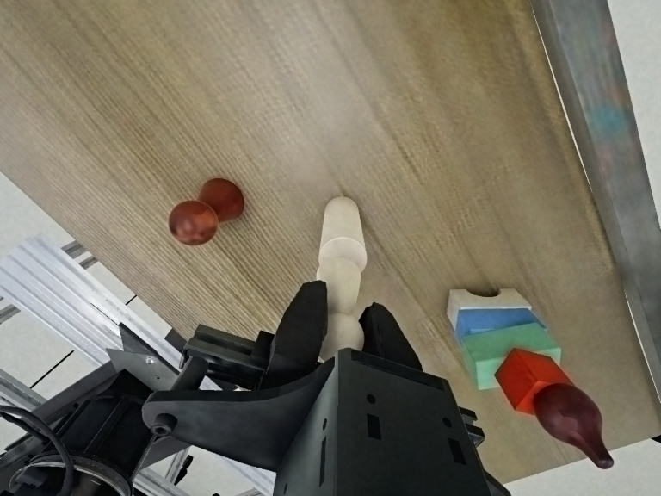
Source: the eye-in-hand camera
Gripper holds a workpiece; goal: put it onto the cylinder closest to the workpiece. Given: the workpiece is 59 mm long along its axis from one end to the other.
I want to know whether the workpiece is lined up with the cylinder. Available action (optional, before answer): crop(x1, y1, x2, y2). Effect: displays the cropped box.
crop(290, 210, 460, 380)
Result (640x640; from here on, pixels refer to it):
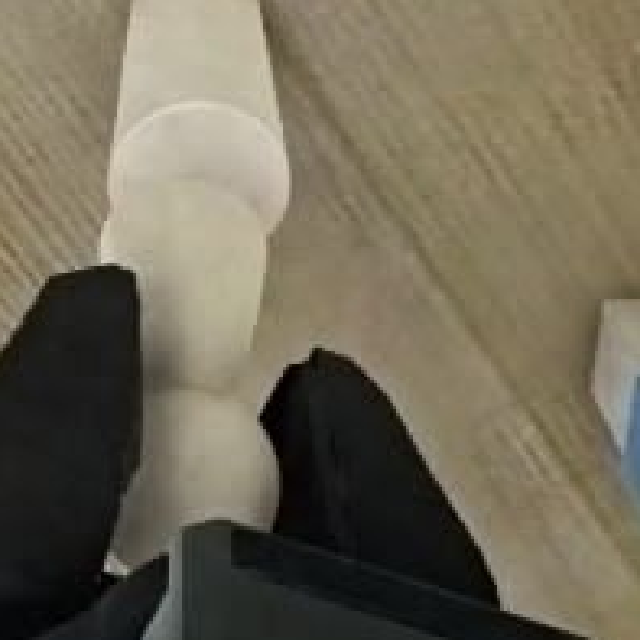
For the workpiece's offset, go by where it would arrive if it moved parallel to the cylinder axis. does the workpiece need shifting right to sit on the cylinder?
yes
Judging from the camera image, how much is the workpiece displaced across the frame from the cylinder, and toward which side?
2.5 mm toward the left
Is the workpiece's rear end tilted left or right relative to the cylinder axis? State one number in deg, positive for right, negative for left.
0
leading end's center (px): [183, 248]
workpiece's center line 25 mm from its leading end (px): [182, 350]
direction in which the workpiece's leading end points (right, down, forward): [0.03, -0.43, 0.90]
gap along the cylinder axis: 19.0 mm
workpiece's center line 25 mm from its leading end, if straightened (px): [182, 349]
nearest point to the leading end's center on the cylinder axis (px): [200, 250]
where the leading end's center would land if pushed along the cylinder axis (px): [183, 188]
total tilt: 0°
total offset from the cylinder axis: 2.5 mm
